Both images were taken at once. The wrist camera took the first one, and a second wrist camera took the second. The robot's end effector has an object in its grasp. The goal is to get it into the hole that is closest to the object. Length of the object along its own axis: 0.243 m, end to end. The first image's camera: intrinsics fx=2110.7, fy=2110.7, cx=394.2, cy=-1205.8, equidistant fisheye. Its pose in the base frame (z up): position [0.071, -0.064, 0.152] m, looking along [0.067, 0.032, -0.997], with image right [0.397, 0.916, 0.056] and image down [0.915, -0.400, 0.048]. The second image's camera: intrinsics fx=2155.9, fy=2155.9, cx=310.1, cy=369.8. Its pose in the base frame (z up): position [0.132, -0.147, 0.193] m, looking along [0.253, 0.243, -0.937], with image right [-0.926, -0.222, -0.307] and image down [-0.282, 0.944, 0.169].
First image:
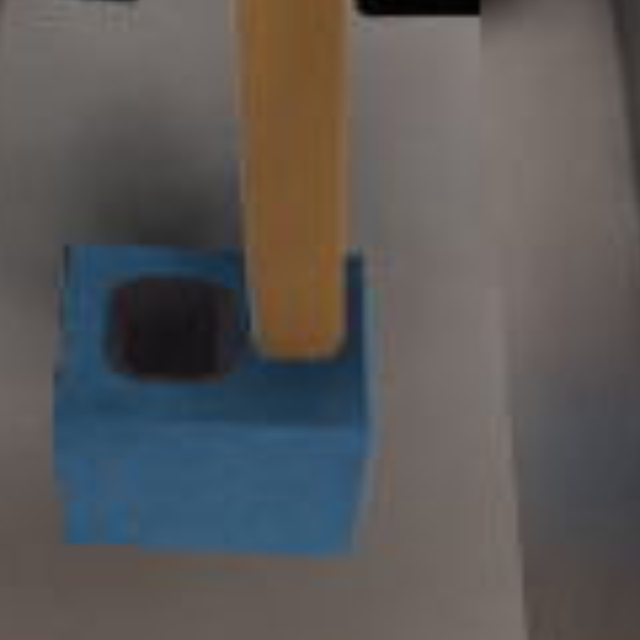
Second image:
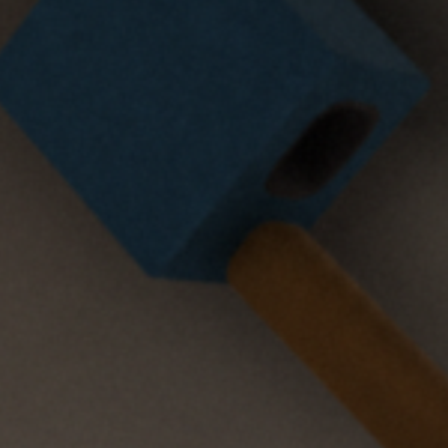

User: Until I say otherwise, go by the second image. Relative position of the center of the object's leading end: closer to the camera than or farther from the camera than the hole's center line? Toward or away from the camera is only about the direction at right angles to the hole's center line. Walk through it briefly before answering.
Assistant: The second image: leading end at x=259, y=249, hole at x=322, y=150
The first image: leading end at x=297, y=327, hole at x=170, y=329
Let g be the gap along the axis, d the offset away from the second image's camera, and s the offset to the right in the second image
s ≈ -9.2 mm
In the second image it looks 2.3 mm out along the axis: 0.91 g + 0.41 d + 0.01 s = 2.3
In the first image it looks 0.5 mm out along the axis: 0.52 g + 0.81 d + 0.28 s = 0.5
Solving: g = 1.3 mm, d = 3.0 mm
=> farther
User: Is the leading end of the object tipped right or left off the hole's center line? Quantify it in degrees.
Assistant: 2° left
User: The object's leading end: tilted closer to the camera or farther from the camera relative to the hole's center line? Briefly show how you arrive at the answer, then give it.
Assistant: Leading end at x=259, y=249
20 mm back along its center line: x=414, y=411
If it were straight, that would be at x=414, y=422
The difference has a component of 7.2 px closer to the camera
At about 3.8 px/mm, that's 7.2 / 3.8 = 1.9 mm
Its back end leans asin(1.9 / 20) = 5° that way, so its leading end points farther from the camera
=> farther
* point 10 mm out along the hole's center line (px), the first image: x=171, y=264
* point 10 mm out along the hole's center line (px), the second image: x=401, y=235
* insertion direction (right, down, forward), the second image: [-0.62, -0.71, 0.34]
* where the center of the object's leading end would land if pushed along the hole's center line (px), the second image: x=249, y=238
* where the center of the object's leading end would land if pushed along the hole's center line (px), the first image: x=296, y=335
